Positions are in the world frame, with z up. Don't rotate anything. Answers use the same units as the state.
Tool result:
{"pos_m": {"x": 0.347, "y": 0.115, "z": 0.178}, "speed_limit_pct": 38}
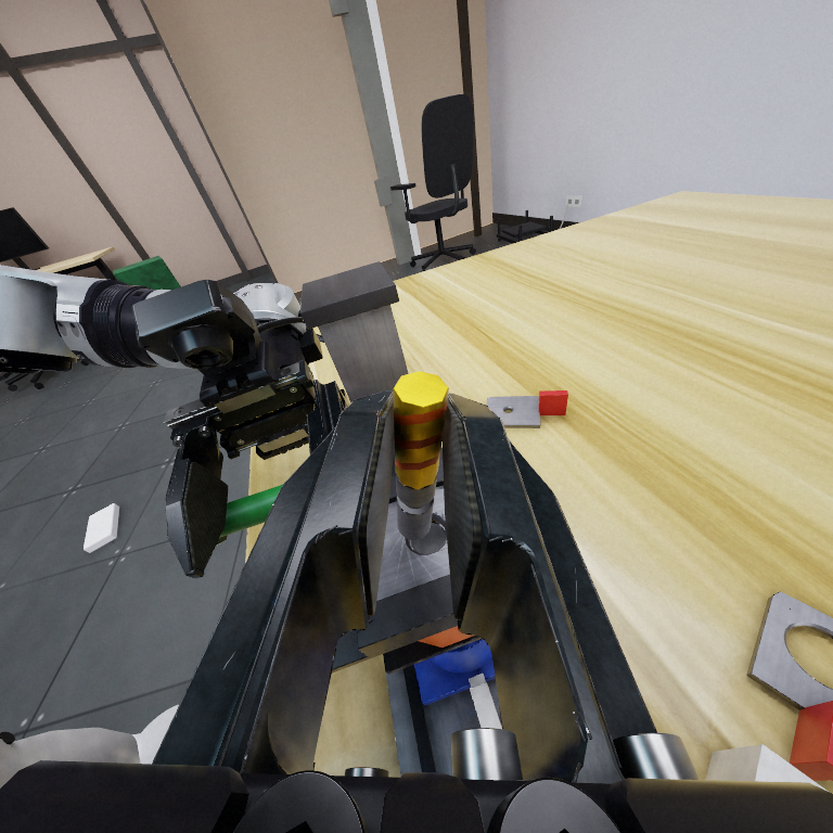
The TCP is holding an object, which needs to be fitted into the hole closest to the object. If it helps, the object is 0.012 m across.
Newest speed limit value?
38%
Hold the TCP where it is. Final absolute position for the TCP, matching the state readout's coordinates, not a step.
{"x": 0.347, "y": 0.115, "z": 0.178}
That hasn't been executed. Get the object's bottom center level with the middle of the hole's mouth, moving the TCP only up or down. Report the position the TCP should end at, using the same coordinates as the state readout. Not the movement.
{"x": 0.347, "y": 0.115, "z": 0.170}
